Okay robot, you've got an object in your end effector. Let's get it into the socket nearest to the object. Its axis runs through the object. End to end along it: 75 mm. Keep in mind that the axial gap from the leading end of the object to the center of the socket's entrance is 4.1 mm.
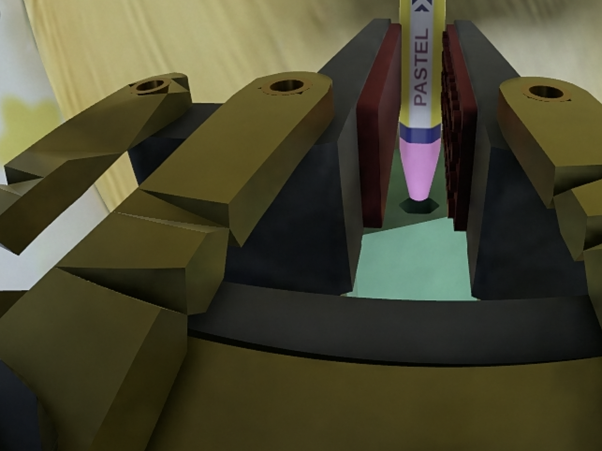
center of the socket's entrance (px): x=419, y=205
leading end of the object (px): x=418, y=197
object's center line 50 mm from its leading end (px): x=422, y=25
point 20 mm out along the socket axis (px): x=419, y=143
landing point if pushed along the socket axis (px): x=418, y=209
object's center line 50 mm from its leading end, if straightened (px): x=419, y=24

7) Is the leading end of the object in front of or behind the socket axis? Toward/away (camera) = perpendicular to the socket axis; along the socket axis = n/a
in front

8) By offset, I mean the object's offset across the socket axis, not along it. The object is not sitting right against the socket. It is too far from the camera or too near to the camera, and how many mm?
Too near to the camera, by 3.1 mm.

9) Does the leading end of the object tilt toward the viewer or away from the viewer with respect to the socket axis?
away

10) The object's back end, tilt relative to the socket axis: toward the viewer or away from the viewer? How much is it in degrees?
toward, 4°

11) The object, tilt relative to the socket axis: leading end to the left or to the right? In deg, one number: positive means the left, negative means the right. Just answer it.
+1
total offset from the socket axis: 3.1 mm
